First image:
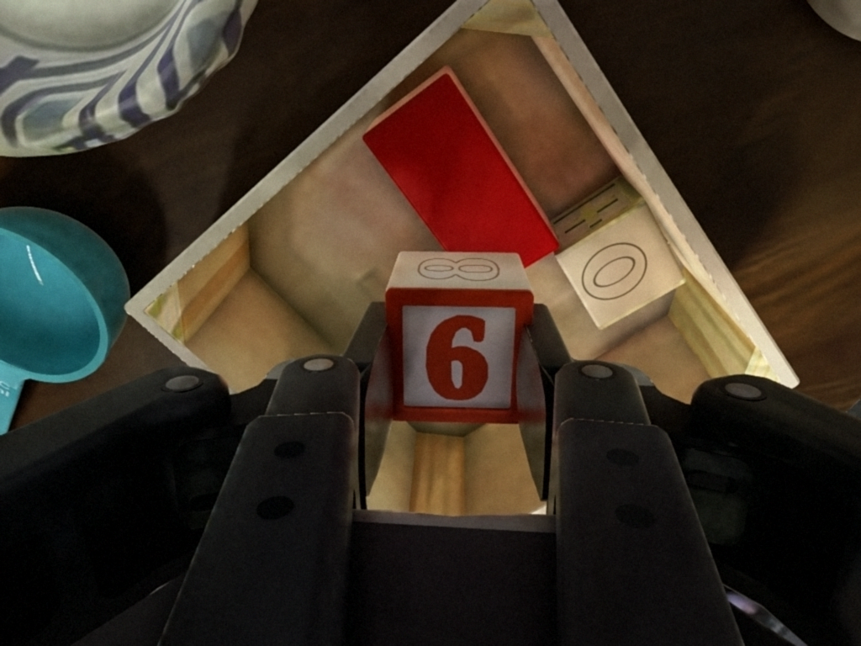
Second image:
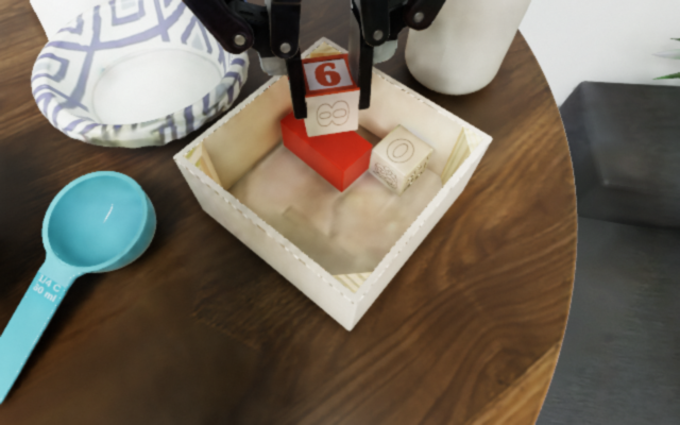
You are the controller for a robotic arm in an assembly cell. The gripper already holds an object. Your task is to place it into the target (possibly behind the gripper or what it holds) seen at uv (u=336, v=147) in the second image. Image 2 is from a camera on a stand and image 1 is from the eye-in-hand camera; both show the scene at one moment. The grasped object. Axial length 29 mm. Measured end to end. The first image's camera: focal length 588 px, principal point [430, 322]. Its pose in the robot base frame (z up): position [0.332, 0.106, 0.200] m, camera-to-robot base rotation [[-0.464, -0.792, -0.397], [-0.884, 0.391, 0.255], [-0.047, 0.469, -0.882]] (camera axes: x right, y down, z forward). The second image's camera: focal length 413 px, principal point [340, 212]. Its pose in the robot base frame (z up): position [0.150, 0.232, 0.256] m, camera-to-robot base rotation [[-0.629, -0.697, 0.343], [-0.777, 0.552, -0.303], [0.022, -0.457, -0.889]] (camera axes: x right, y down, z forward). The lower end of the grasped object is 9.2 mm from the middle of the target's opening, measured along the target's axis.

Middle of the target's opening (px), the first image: [463, 346]
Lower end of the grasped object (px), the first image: [457, 308]
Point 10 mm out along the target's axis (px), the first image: [463, 365]
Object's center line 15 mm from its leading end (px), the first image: [457, 332]
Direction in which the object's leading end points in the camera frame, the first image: [0.05, -0.36, 0.93]
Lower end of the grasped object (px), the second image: [328, 116]
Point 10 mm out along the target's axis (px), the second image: [337, 136]
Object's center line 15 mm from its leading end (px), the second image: [327, 95]
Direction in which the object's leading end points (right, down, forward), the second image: [0.00, 0.55, 0.83]
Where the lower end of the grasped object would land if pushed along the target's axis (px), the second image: [328, 126]
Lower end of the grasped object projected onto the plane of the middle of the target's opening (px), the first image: [457, 293]
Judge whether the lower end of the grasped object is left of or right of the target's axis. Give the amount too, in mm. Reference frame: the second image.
5.0 mm left
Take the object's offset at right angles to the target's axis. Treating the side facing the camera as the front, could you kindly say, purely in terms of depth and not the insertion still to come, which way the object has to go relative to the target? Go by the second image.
Toward the front
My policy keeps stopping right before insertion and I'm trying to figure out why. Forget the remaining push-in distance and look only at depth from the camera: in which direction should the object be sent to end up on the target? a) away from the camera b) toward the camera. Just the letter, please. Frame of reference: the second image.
b
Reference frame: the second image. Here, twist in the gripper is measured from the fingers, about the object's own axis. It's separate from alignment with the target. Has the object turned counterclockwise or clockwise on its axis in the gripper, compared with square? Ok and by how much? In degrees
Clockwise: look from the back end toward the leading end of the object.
0.3° clockwise
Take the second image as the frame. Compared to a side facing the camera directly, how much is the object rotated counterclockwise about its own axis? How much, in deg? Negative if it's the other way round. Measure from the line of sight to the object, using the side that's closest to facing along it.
+9.4
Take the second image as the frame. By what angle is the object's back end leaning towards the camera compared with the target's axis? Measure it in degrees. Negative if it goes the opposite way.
-6.5
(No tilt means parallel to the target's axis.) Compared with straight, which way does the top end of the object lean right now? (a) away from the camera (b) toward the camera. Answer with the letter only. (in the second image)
a
